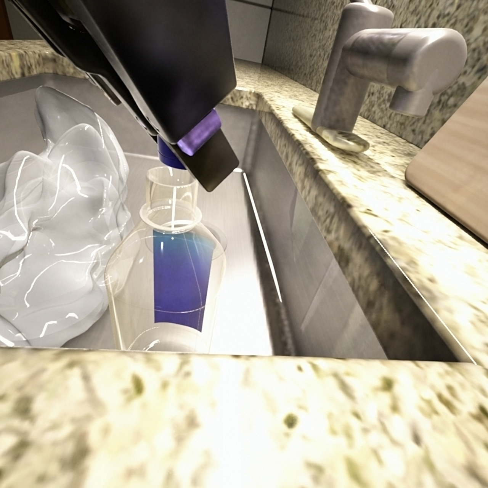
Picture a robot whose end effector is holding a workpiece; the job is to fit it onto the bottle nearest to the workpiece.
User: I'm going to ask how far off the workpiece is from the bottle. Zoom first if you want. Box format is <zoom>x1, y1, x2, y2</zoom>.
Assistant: <zoom>100, 70, 260, 230</zoom>
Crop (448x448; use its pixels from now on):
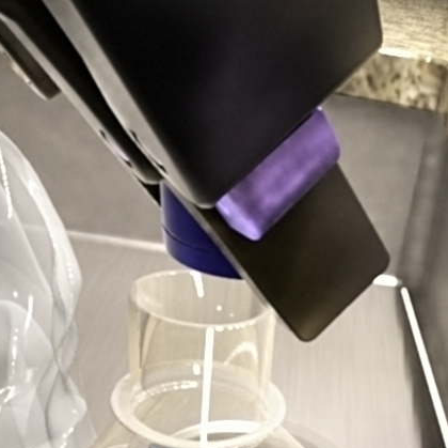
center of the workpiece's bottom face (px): (251, 245)
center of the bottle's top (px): (203, 297)
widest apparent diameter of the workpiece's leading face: 171 px
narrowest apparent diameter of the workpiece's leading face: 67 px
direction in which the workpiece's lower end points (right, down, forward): [-0.10, 0.77, 0.63]
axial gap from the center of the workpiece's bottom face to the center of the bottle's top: 7.9 mm
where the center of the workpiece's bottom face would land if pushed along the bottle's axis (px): (248, 287)
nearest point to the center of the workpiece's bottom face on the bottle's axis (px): (205, 253)
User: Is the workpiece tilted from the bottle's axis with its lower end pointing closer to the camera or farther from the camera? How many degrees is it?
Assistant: 3° farther
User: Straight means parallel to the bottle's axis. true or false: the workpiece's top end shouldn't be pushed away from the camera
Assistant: false
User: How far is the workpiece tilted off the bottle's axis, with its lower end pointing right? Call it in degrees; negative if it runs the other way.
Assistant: +5
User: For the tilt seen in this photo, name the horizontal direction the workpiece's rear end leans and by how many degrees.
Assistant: Left, 5°
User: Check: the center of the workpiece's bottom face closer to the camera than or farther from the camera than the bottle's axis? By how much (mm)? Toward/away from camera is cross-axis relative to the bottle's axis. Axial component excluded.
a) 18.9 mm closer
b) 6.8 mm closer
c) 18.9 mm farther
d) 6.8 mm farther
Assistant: d
